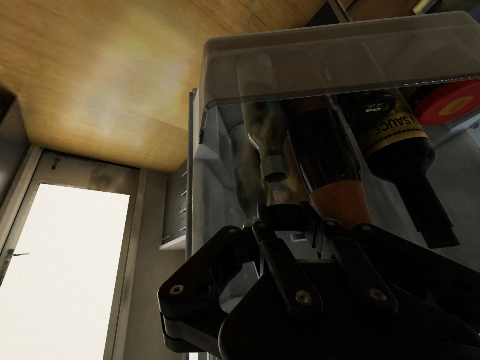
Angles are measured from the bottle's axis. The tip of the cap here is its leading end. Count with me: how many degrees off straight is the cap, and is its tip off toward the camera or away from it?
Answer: 3 degrees, toward the camera.
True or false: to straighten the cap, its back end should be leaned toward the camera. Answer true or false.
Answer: true
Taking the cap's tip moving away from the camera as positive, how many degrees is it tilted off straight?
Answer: -3°
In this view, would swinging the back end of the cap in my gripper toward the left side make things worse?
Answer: Yes
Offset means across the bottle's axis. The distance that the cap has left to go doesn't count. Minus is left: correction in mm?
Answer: -1.6 mm
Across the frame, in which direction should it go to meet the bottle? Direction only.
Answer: left
